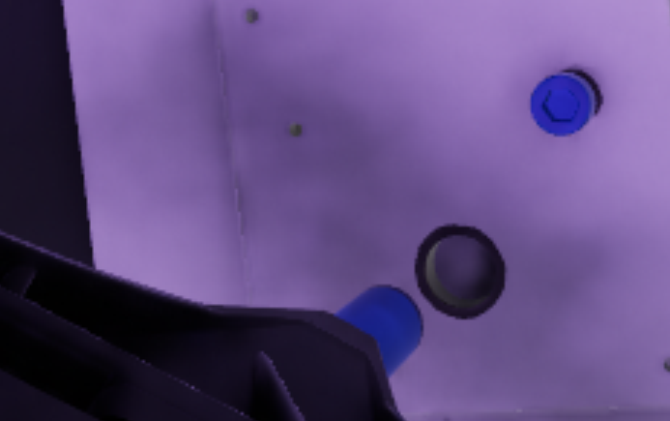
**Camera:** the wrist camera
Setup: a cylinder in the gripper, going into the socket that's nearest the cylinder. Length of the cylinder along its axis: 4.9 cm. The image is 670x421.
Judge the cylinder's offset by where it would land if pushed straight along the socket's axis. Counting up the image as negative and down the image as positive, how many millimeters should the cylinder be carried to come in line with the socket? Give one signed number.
-3.5 mm
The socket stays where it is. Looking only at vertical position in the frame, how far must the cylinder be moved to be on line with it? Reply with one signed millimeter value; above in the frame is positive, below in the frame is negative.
+3.5 mm
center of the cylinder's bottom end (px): (386, 322)
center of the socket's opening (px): (460, 271)
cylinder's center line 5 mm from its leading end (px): (379, 329)
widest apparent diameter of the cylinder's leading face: 79 px
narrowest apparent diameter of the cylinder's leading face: 71 px
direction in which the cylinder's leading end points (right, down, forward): [0.31, -0.02, 0.95]
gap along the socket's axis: 32.9 mm
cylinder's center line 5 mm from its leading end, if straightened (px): (379, 329)
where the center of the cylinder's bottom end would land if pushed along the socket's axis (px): (429, 284)
